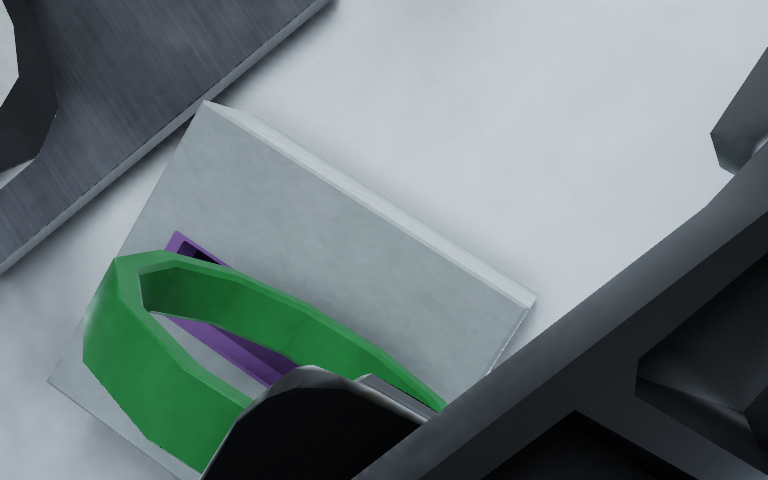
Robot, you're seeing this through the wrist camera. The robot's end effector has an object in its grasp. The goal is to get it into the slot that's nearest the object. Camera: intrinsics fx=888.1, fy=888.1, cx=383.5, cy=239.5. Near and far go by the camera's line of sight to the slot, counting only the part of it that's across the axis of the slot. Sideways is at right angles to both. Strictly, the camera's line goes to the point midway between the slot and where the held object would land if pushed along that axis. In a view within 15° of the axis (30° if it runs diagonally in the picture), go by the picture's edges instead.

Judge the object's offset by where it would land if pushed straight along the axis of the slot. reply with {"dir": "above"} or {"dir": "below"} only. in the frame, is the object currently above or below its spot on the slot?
{"dir": "below"}
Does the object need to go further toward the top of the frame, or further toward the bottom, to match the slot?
Further toward the top
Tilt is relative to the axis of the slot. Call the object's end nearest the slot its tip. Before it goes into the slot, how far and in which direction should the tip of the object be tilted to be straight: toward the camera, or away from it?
4° toward the camera
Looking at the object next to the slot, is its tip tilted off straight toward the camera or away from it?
Its tip is tilted off away from the camera.
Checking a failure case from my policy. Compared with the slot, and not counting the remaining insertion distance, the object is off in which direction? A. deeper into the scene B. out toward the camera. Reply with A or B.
B
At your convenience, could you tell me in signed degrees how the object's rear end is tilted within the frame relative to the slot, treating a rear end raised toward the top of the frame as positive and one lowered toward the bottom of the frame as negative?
-4°
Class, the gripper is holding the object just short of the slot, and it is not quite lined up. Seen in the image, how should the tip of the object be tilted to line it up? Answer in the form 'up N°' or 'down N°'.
down 4°
